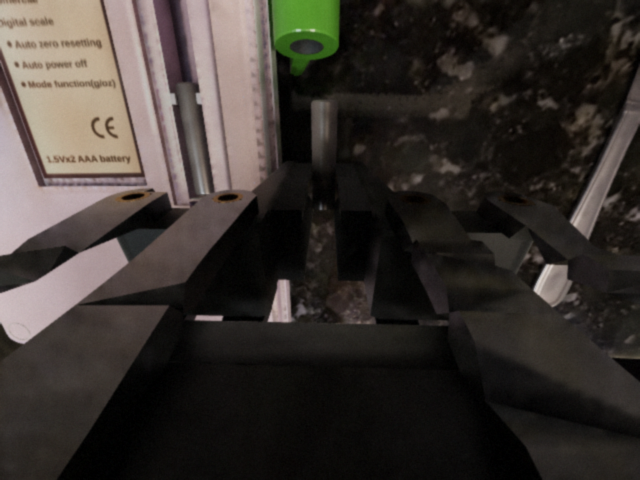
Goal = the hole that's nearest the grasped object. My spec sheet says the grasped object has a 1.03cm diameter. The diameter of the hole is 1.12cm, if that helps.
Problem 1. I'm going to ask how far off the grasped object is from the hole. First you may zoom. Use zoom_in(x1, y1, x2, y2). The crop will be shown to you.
zoom_in(190, 0, 430, 240)
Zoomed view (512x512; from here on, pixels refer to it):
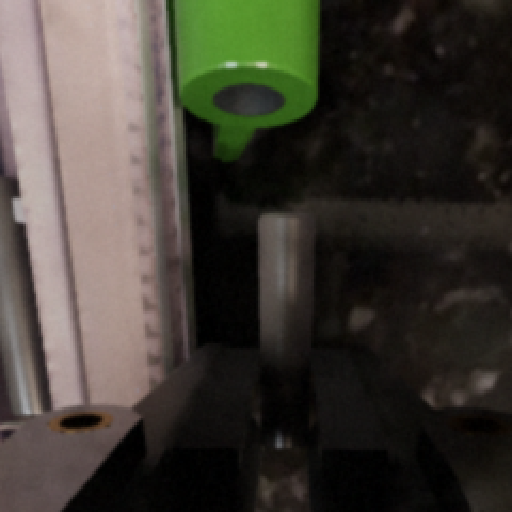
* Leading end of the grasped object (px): [287, 214]
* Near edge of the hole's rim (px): [247, 85]
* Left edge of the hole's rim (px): [216, 101]
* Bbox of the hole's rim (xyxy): [216, 85, 281, 114]
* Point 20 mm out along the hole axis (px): [251, 230]
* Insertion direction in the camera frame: [0.00, -0.95, -0.32]
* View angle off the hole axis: 69.5°
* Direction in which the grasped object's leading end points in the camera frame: [0.00, -0.90, -0.43]
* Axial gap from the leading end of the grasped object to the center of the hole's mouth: 17.7 mm
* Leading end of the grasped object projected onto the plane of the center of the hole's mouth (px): [287, 96]
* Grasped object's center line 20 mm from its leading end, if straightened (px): [286, 331]
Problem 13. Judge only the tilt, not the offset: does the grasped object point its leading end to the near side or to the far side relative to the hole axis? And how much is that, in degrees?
6.8° to the near side
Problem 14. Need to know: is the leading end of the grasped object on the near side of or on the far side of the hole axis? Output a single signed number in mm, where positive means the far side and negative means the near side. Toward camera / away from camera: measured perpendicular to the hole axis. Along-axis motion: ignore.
-1.8
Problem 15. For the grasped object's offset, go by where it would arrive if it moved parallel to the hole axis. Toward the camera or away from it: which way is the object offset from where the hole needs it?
Toward
